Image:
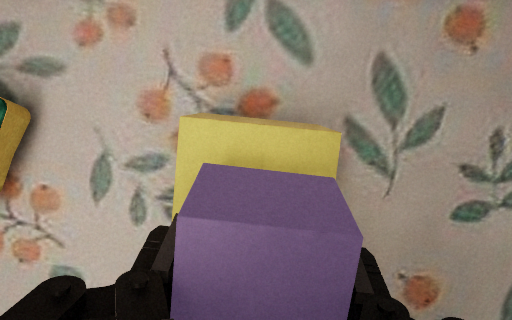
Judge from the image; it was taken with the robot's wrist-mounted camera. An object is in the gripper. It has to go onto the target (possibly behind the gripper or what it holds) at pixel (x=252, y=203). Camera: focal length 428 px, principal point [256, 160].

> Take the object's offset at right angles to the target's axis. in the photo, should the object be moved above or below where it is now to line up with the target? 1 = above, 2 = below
1

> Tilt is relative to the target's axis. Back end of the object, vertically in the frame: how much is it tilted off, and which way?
8.7°, down

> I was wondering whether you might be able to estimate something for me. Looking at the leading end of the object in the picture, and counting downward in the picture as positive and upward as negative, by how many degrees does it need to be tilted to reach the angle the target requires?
+8.7°

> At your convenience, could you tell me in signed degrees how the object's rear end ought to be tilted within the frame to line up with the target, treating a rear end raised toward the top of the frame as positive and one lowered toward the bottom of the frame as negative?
+8.7°

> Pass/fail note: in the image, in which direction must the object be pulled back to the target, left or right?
Left

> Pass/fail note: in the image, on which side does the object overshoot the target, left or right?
Right

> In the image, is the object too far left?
No
